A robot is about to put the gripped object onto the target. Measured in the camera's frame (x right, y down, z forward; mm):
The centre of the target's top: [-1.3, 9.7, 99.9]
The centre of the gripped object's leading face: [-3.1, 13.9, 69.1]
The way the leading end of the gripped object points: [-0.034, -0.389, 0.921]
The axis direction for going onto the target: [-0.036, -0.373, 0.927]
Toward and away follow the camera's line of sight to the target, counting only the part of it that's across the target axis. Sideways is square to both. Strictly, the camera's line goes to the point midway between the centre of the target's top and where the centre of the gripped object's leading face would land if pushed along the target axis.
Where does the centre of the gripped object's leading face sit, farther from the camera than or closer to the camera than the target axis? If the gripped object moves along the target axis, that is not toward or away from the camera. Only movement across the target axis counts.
closer
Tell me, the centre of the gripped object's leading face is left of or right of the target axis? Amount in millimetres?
left, 3 mm
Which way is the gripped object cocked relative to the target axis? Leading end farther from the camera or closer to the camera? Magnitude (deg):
closer, 1°
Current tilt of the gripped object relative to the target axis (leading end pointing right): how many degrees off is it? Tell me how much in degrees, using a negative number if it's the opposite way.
0
